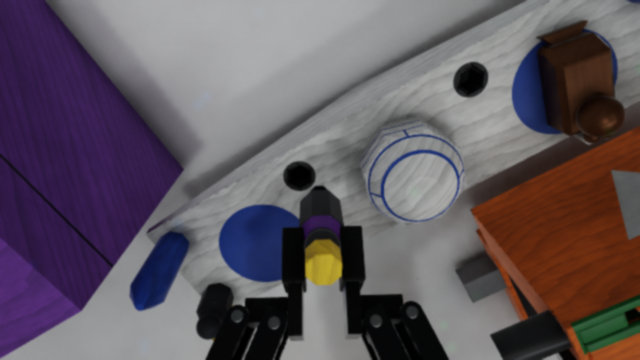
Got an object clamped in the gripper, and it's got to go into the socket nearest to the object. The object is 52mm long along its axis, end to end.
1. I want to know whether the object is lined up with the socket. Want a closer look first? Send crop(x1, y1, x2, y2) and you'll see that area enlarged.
crop(240, 120, 360, 240)
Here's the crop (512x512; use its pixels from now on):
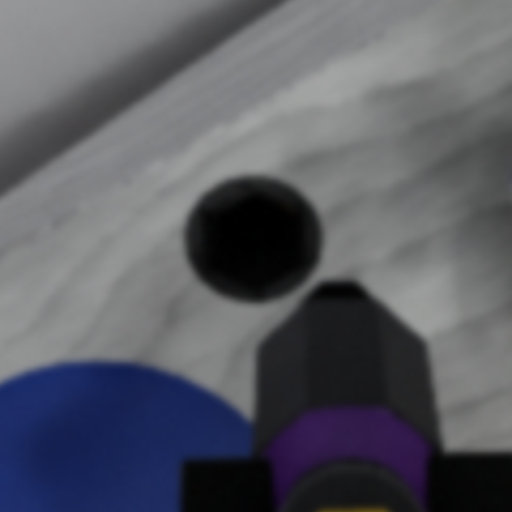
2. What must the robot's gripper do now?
Move the object 8 mm to the left and 2 mm further from the camera. Then push it straight in.
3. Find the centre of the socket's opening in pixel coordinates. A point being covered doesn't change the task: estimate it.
(253, 239)
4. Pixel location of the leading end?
(338, 306)
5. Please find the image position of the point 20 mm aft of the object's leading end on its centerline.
(344, 409)
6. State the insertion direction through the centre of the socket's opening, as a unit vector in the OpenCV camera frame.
[-0.03, -0.40, 0.92]
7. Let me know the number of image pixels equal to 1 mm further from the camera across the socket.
9.1
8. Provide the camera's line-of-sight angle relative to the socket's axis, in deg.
23
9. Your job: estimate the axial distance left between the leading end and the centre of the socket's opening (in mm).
20
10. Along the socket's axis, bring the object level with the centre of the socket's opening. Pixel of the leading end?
(332, 220)
